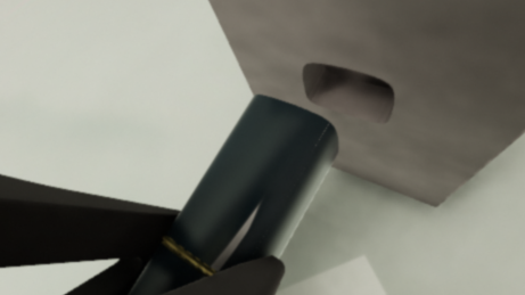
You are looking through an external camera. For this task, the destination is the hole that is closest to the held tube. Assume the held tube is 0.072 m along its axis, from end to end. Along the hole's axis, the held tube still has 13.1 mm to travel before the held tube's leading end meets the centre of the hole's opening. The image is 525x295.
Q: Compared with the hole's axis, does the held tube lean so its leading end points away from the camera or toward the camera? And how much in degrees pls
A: 1° away
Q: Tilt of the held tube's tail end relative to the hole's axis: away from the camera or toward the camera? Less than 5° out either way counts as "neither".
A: neither
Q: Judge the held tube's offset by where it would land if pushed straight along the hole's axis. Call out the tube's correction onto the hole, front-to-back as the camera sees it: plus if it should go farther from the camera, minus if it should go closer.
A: +2 mm
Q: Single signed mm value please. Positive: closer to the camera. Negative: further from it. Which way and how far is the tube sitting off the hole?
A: 2
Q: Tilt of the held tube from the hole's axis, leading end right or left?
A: right
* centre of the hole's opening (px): [345, 93]
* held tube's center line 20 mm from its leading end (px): [251, 197]
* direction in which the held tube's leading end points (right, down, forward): [0.52, -0.84, 0.14]
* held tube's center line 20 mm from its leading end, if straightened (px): [254, 199]
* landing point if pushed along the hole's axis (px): [320, 76]
